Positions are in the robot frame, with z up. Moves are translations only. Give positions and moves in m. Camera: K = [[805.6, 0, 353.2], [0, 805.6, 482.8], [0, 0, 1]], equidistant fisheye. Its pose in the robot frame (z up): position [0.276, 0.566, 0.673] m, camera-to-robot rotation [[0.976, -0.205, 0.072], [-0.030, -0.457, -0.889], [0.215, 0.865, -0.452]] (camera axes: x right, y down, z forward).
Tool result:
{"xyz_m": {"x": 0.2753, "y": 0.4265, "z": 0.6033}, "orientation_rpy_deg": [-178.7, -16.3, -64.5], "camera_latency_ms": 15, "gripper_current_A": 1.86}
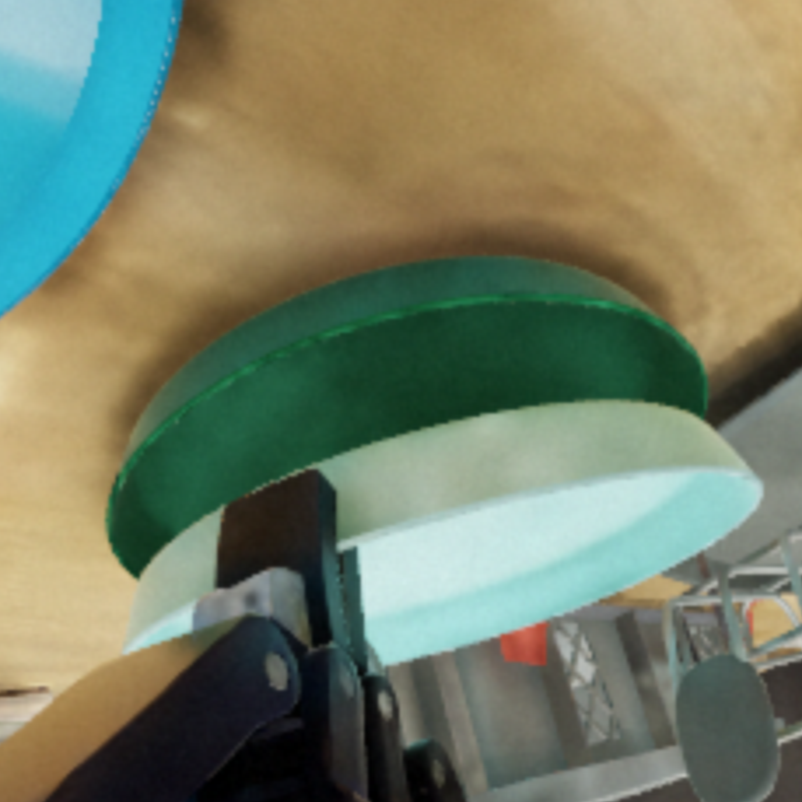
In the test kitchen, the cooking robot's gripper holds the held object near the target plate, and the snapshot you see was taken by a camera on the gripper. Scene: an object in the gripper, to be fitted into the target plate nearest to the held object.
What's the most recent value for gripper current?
1.86 A
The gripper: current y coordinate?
0.4265 m
